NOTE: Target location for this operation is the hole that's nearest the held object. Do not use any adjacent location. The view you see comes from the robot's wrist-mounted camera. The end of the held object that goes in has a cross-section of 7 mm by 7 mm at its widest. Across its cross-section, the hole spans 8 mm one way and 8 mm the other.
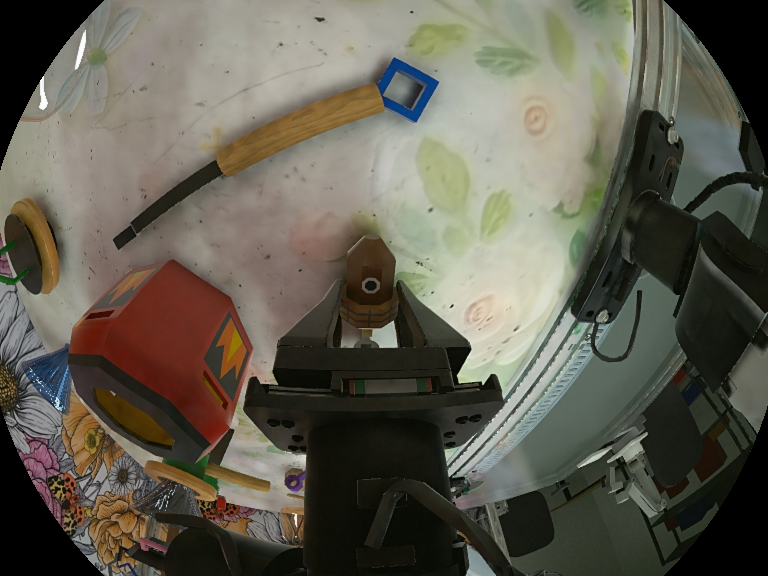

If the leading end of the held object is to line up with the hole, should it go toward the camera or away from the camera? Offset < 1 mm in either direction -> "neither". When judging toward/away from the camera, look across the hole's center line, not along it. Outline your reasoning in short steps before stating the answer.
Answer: Leading end at [367, 333], hole at [366, 348]
Gap along the axis ≈ 8.8 mm
Pushed straight in, it lands at [366, 342]
Its miss has a component of 5.4 px away from the camera
Scale that way ≈ 0.97 px/mm
Offset = 5.4 / 0.97 = 5.6 mm
Final answer: toward

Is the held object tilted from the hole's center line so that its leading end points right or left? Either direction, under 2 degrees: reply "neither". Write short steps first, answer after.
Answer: Leading end at [367, 333]
50 mm back along its center line: [370, 268]
If it were straight, that would be at [369, 269]
The difference has a component of 0.9 px right
At about 1.68 px/mm, that's 0.9 / 1.68 = 0.5 mm
Its rear end leans asin(0.5 / 50) = 1° that way, so its leading end points left
Final answer: neither

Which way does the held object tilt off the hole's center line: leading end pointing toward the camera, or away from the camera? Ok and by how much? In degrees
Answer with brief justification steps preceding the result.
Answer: If it were straight, the held object would be seen about 49° from end-on
It's seen about 51° from end-on
Its rear end leans 51 - 49 = 2° away from the camera, so its leading end points toward the camera
Final answer: toward, 2 degrees
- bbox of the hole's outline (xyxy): [360, 344, 372, 352]
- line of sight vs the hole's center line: 46 degrees
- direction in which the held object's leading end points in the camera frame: [-0.07, 0.87, 0.49]
